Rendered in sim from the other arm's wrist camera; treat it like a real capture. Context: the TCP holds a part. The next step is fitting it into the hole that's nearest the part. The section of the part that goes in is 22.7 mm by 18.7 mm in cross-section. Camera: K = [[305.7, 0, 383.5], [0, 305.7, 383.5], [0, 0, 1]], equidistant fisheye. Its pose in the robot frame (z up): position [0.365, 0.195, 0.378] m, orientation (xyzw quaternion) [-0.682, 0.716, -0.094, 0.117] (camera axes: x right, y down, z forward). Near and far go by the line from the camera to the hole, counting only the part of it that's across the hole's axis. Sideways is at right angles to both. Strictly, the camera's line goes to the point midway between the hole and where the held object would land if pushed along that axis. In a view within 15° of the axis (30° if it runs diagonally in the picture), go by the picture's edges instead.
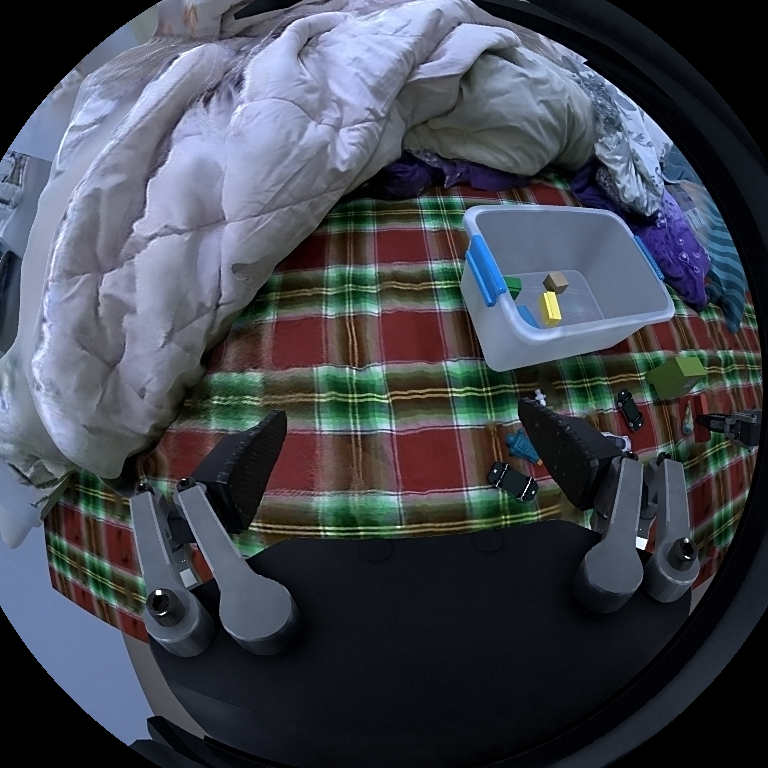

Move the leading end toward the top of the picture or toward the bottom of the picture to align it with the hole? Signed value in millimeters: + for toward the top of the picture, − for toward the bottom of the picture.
-0.2
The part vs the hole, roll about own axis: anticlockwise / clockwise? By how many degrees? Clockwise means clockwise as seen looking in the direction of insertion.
Hard to tell from this view: probably between 24 deg clockwise and 10 deg anticlockwise. I'd look again from closer, or from another side.
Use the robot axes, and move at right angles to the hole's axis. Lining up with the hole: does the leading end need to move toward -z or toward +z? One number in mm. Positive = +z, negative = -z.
-1.4
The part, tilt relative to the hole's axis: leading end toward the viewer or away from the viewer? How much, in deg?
toward, 10 deg
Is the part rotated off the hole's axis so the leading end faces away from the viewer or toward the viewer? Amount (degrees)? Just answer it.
toward, 10 deg
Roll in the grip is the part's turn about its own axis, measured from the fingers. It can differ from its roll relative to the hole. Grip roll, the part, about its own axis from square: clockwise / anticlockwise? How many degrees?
Unclear from this view: probably between 9 deg clockwise and 24 deg anticlockwise. I'd look again from closer, or from another side.
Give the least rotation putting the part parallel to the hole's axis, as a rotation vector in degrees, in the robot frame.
[0, 19, 0]
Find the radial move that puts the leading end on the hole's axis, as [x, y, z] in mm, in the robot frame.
[-0.4, -2.1, -1.4]
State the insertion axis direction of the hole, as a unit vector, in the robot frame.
[0.96, 0.00, -0.28]
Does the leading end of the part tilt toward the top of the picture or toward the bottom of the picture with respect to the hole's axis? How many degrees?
up, 16 deg
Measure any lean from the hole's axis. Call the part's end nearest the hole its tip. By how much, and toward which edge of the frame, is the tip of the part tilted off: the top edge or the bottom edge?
16° toward the top edge
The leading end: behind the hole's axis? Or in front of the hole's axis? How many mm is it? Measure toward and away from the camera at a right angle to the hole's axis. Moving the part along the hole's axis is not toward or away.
Hard to tell from this view: somewhere between 20.0 mm in front and 3.0 mm behind. I'd look again from closer, or from another side.
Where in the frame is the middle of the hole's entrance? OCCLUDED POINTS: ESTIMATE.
(691, 382)
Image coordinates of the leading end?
(697, 395)
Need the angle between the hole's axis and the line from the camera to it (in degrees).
74 deg
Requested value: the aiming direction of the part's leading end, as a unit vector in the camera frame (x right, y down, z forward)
[-0.05, -0.97, 0.25]
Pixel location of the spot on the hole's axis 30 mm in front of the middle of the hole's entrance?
(699, 399)
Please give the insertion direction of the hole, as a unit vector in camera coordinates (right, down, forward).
[-0.03, -0.83, 0.55]
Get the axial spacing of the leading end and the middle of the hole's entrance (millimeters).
23.2 mm
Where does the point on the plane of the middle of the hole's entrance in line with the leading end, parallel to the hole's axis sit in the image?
(690, 381)
